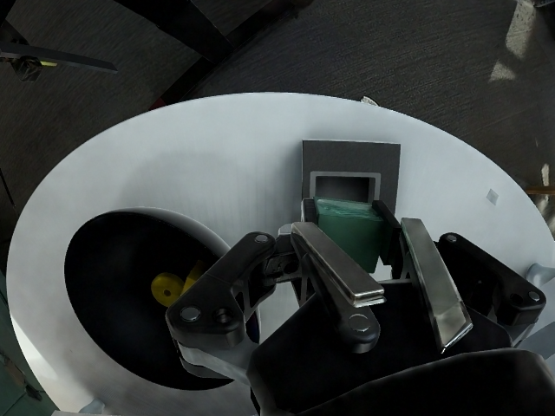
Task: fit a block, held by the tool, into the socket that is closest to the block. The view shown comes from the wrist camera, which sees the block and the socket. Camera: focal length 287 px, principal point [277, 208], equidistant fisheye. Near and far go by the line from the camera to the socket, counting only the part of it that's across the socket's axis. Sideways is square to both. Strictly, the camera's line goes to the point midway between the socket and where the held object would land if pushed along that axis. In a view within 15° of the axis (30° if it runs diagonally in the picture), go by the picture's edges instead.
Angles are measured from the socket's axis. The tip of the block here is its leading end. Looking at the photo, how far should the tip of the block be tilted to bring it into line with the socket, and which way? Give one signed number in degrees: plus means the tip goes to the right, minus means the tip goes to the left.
2°
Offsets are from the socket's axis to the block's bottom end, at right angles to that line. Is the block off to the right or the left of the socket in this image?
The left
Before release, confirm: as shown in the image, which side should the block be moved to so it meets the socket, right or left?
Right
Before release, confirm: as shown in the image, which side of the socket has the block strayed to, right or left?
Left
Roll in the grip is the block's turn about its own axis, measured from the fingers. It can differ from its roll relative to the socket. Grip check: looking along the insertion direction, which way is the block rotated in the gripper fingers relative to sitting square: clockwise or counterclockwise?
Clockwise
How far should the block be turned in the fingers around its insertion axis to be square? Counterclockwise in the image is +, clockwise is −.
6°
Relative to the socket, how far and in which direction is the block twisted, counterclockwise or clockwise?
It's twisted 7° clockwise.
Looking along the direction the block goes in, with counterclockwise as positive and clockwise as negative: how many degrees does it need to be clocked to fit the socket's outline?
7°
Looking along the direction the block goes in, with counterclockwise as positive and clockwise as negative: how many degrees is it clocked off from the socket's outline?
-7°
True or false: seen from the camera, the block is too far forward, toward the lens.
False
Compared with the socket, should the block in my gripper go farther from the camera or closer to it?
It should go closer to the camera.
